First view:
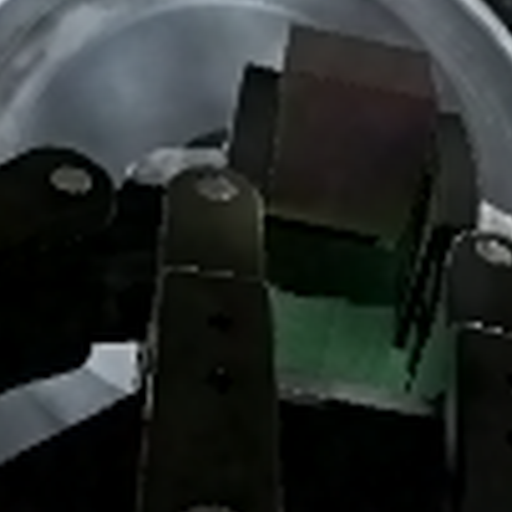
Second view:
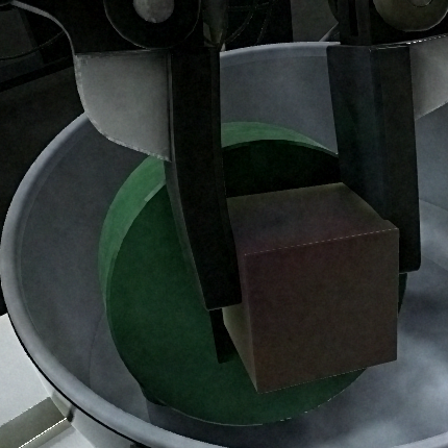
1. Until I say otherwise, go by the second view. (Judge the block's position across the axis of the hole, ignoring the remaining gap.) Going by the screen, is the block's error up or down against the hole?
The error is up on the screen.
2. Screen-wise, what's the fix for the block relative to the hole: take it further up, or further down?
Take it further down on the screen.
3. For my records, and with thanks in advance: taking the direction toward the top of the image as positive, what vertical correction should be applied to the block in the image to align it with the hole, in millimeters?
-12 mm
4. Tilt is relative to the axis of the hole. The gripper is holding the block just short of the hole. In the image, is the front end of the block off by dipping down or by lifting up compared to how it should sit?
up
